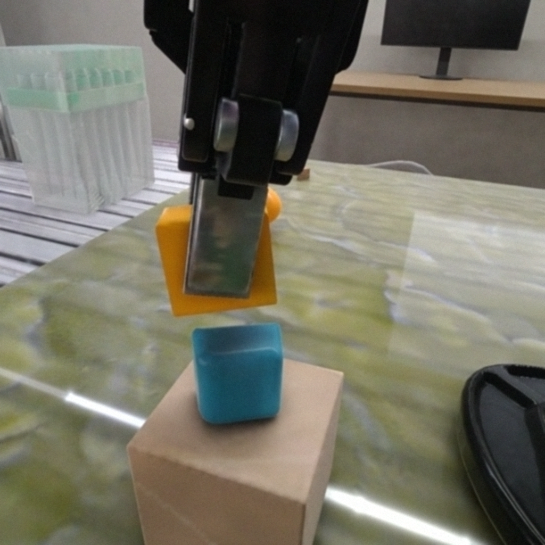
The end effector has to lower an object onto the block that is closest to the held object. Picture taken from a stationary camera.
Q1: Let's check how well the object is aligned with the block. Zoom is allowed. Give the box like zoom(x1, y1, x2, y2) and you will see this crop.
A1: zoom(140, 200, 330, 390)
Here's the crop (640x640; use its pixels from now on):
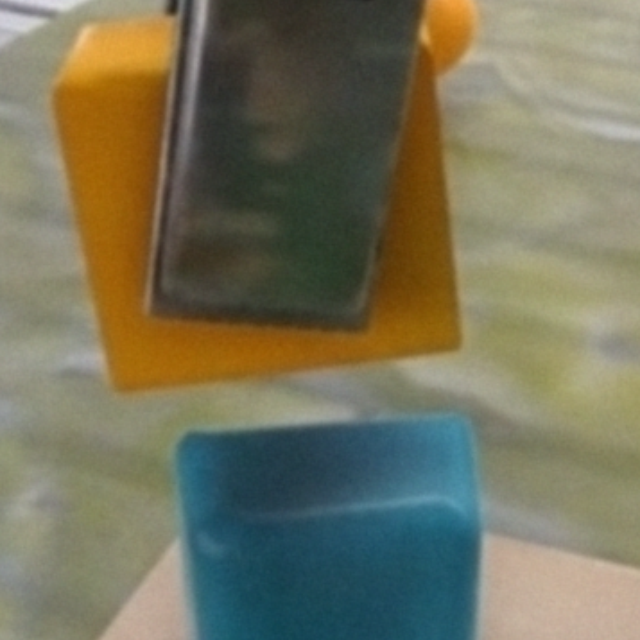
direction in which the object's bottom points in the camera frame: [0.10, 0.91, 0.40]
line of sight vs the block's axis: 53 degrees
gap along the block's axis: 11 mm
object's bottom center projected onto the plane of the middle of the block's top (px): (294, 424)
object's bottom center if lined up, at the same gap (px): (331, 375)
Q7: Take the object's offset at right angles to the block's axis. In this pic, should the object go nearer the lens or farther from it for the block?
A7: Nearer
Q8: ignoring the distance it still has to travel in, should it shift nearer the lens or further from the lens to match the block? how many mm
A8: nearer the lens, 8 mm
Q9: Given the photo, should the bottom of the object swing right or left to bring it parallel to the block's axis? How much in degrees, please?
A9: 7 degrees left
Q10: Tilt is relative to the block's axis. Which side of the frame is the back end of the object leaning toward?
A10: Left
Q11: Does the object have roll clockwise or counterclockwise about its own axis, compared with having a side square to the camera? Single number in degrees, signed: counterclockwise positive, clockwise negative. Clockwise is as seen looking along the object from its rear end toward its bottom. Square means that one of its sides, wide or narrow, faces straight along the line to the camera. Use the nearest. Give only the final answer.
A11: -4
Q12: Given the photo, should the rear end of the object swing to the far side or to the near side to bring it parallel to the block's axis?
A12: near side
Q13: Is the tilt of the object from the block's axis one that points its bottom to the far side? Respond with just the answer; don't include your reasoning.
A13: no
